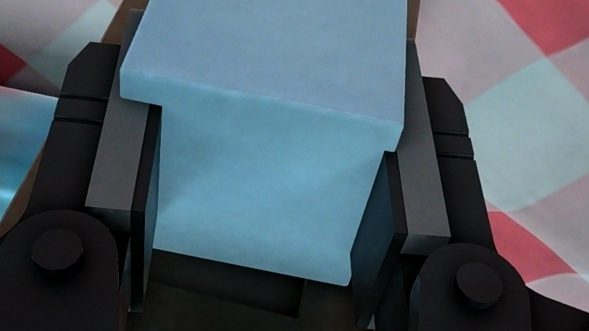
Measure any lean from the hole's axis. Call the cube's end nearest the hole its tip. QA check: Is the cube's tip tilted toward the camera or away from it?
The tip is tilted 2.4° toward the camera.

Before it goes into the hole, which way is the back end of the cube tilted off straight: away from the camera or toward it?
The back end is tilted 2.4° away from the camera.

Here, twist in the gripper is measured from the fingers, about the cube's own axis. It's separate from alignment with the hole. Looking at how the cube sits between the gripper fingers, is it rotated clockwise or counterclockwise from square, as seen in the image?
Clockwise

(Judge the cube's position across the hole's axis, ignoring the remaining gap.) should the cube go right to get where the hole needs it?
no

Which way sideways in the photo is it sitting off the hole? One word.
right

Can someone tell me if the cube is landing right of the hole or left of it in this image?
It's landing right of it.

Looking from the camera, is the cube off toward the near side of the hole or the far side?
Far side

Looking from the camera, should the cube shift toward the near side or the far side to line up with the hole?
Near side

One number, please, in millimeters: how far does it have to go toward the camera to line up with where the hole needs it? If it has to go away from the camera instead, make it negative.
+1.4 mm

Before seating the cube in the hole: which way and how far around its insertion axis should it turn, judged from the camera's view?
clockwise 3.6°

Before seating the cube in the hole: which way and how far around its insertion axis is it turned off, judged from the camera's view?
counterclockwise 3.6°
